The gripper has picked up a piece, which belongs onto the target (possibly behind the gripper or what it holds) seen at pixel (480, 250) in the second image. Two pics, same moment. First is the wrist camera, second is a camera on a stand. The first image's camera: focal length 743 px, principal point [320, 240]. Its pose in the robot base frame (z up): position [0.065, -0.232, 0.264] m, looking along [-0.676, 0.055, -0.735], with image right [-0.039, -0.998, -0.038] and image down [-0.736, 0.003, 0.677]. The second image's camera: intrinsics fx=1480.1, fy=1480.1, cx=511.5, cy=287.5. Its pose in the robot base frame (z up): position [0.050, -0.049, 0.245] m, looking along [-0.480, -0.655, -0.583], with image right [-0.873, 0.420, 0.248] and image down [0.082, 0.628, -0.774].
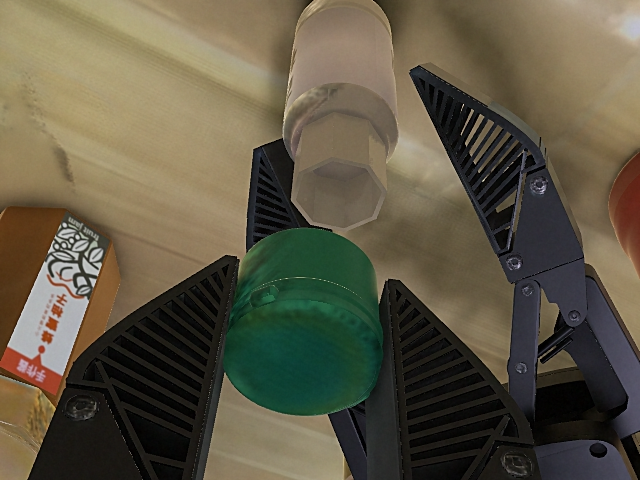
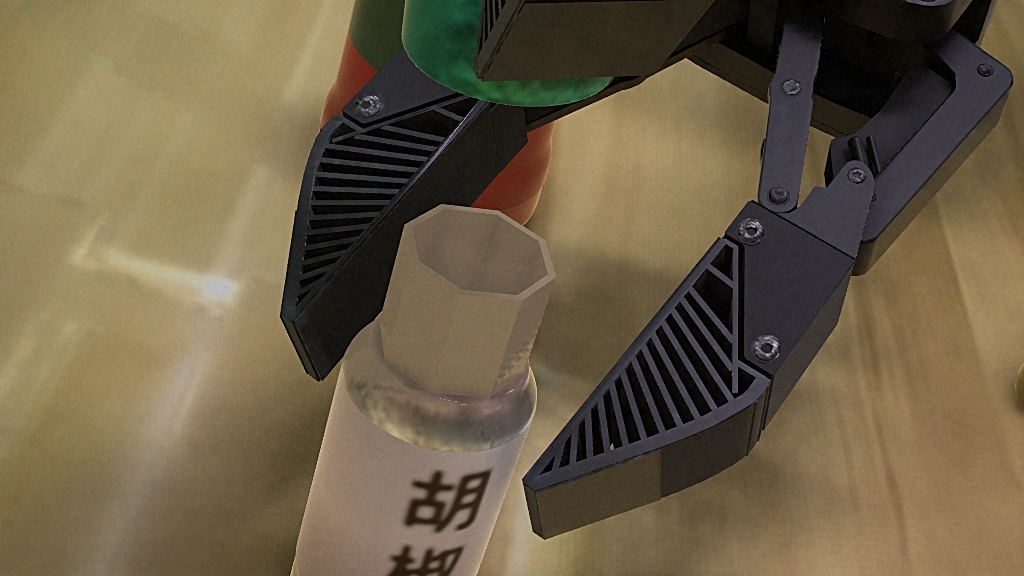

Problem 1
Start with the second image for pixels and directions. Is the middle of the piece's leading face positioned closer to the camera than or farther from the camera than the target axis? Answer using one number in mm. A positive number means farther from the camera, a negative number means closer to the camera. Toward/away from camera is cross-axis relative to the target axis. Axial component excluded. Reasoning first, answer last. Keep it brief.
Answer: The second image: leading end at [510, 48], target at [480, 250]
The first image: leading end at [307, 284], target at [338, 196]
Let g be the gap along the axis, d the offset away from the second image's camera, and s the offset to the right in the second image
s ≈ -4.6 mm
In the second image it looks 30.6 mm out along the axis: 0.82 g + 0.57 d + 0.01 s = 30.6
In the first image it looks -6.8 mm across the axis (right is positive): 0.86 d - 0.52 s = -6.8
Solving: g = 44.8 mm, d = -10.7 mm
Final answer: -10.7

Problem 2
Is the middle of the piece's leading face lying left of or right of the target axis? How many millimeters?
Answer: left, 4.6 mm

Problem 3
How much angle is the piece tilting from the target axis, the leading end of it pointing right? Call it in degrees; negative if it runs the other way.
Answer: 6

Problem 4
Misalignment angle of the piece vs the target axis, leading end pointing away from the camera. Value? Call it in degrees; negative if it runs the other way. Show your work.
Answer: If it were straight, the piece would be seen about 63° from end-on
It's seen about 60° from end-on
Its back end leans 63 - 60 = 3° closer to the camera, so its leading end points farther from the camera
Final answer: 3
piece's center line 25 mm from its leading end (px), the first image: [302, 360]
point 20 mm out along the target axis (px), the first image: [337, 243]
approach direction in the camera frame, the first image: [0.04, -0.68, 0.74]
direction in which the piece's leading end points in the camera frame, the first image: [0.03, -0.59, 0.81]
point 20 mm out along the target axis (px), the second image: [509, 156]
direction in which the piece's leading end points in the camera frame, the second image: [-0.14, 0.77, 0.62]
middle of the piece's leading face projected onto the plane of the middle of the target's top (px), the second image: [445, 277]
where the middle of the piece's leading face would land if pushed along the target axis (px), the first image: [315, 169]

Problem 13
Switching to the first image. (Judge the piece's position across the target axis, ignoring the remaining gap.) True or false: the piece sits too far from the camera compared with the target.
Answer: False

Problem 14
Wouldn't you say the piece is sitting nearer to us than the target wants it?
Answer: Yes
